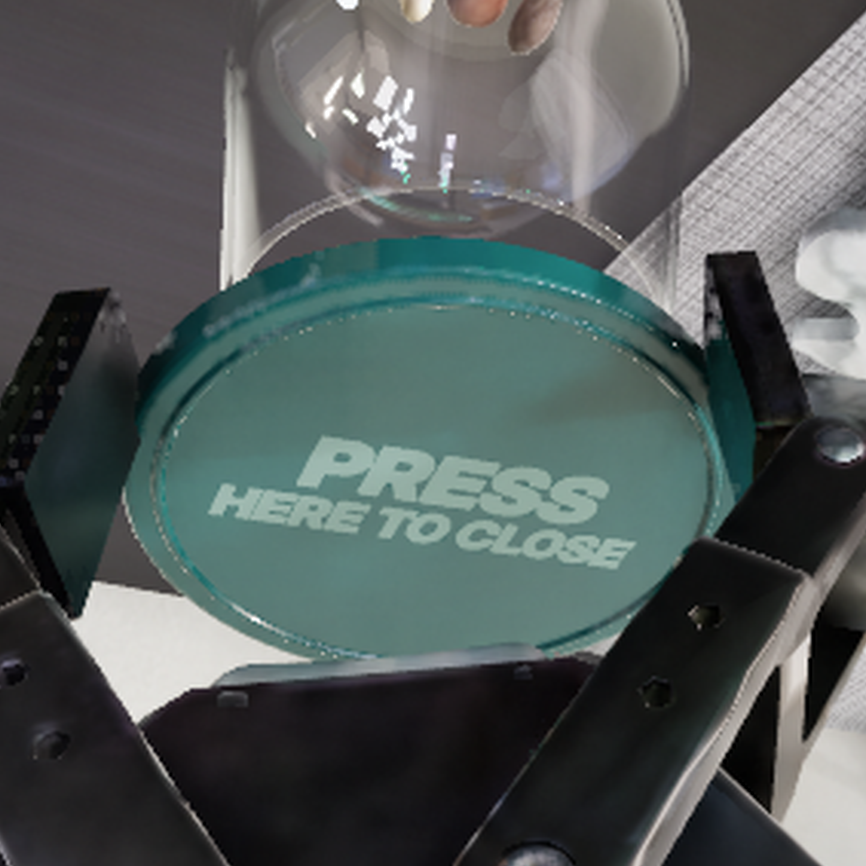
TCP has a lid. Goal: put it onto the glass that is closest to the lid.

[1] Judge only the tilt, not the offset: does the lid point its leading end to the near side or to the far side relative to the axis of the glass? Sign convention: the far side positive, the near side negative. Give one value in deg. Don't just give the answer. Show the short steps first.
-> If it were straight, the lid would be seen about 55° from end-on
It's seen about 48° from end-on
Its rear end leans 55 - 48 = 7° to the near side, so its leading end points to the far side
So: 7

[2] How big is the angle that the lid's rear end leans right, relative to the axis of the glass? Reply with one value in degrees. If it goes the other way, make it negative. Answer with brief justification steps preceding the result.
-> Leading end at [440, 469]
10 mm back along its center line: [438, 523]
If it were straight, that would be at [436, 528]
The difference has a component of 1.9 px right
At about 7.17 px/mm, that's 1.9 / 7.17 = 0.3 mm
Its rear end leans asin(0.3 / 10) = 2° that way, so its leading end points left
So: 2

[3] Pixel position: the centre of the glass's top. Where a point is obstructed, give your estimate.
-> [451, 348]

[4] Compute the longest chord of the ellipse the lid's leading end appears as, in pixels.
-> 612

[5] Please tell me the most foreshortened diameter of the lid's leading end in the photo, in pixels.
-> 408

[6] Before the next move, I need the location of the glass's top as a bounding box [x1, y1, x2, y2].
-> [216, 181, 672, 479]

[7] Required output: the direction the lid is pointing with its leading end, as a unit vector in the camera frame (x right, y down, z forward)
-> [-0.11, -0.64, 0.76]

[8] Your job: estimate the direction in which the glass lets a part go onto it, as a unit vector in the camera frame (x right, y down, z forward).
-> [-0.07, -0.72, 0.69]

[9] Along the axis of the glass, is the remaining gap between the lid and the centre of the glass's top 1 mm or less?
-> no

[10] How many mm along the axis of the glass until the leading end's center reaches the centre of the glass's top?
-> 23.9 mm
